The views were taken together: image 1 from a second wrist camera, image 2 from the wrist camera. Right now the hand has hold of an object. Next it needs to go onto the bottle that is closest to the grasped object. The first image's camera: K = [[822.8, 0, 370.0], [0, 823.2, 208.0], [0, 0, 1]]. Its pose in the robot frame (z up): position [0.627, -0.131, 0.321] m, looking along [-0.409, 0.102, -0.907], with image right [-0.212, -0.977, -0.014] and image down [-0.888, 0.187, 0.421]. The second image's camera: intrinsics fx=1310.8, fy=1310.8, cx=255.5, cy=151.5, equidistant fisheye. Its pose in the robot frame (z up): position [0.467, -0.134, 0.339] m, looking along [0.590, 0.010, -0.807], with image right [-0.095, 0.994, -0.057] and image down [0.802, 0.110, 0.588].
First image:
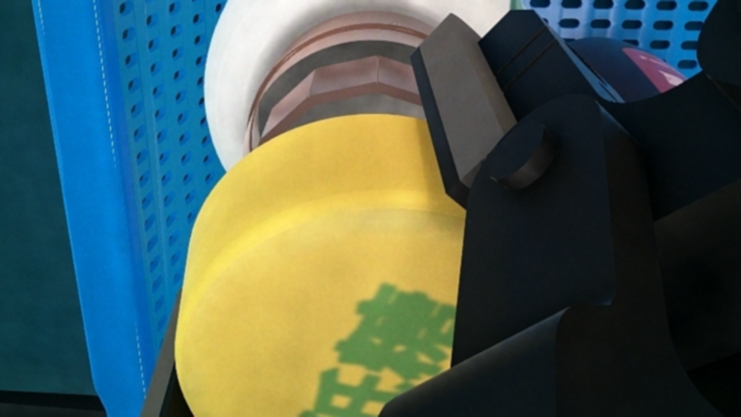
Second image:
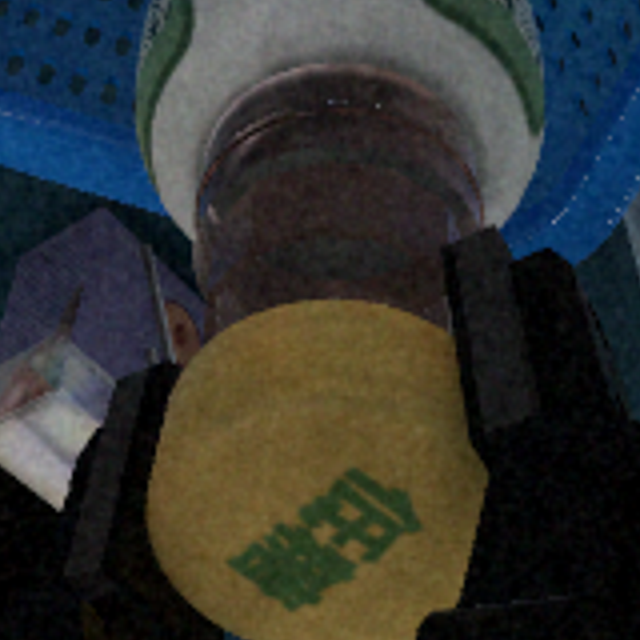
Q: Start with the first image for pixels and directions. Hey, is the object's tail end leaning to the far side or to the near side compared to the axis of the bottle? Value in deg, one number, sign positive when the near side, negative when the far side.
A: -9

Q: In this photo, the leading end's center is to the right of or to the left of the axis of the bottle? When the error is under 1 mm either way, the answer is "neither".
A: neither

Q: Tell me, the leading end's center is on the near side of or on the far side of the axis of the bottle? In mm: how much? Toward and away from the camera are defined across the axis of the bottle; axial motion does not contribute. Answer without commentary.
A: near side, 0.5 mm

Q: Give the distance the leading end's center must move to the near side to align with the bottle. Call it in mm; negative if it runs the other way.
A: -0.5
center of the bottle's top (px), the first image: [371, 205]
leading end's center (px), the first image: [365, 268]
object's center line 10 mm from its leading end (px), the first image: [373, 326]
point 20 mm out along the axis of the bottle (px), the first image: [368, 279]
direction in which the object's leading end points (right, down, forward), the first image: [-0.08, -0.56, 0.83]
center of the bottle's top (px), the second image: [337, 332]
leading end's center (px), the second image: [337, 444]
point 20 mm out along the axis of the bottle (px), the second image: [335, 451]
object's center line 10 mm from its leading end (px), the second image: [333, 499]
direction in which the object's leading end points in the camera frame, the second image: [0.10, -0.43, 0.90]
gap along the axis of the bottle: 18.4 mm
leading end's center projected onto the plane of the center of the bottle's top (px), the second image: [339, 335]
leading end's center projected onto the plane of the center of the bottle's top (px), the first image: [368, 202]

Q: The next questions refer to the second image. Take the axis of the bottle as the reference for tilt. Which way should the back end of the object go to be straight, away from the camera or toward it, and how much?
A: Away from the camera, 10 degrees.

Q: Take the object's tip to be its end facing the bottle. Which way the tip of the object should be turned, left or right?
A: It should be turned to the left.

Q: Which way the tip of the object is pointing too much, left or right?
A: It points too much to the right.
